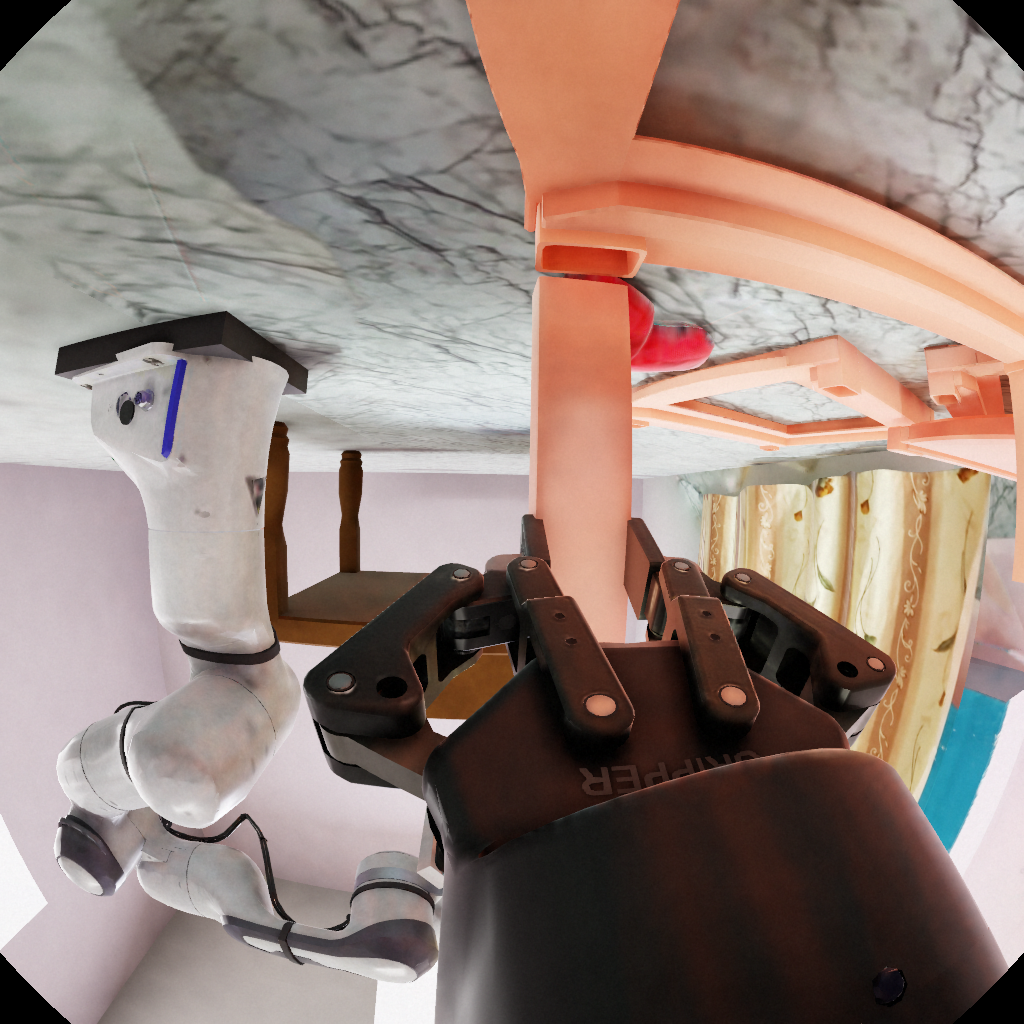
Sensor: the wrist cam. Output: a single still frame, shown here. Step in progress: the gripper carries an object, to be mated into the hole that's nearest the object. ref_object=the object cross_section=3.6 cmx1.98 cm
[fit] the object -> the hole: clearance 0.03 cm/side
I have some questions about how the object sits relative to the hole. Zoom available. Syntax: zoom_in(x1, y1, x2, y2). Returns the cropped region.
zoom_in(390, 90, 880, 580)
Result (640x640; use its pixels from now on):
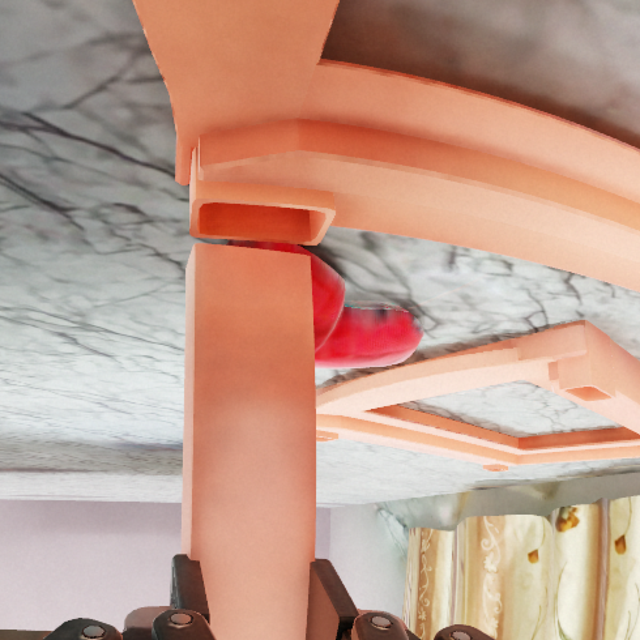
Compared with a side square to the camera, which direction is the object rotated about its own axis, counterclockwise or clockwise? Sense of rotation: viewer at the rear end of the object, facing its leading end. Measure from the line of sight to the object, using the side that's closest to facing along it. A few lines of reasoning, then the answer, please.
Across its leading end, its midline runs from (189, 257) to (302, 269)
Square to the camera, that would run from (189, 263) to (304, 263)
So it's rolled about 13° clockwise
=> clockwise
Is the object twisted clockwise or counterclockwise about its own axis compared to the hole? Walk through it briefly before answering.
Across its leading end, its midline runs from (189, 257) to (302, 269)
Matched to the hole, that would run from (188, 259) to (303, 266)
So it's rolled about 5° clockwise
=> clockwise
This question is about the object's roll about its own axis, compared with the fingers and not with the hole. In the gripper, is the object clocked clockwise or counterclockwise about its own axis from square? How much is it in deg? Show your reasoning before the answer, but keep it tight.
Across its leading end, its midline runs from (189, 257) to (302, 269)
Square in the fingers, that would run from (188, 258) to (303, 267)
So it's rolled about 3° clockwise
=> clockwise, 3°
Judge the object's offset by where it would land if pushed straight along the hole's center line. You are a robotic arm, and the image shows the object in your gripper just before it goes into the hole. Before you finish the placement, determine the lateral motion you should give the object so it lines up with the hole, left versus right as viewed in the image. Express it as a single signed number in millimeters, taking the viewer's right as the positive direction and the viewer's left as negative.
+4.4 mm
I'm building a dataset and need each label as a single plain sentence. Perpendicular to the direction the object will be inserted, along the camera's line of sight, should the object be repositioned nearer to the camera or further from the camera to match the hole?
It should be repositioned nearer to the camera.
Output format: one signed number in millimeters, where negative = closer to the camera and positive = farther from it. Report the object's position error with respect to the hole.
14.2
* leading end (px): (246, 262)
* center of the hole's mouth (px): (260, 222)
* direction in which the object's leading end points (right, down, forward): [0.02, -1.00, -0.01]
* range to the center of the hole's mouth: 18.6 cm
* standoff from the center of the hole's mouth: 6.7 mm
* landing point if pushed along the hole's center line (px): (246, 244)
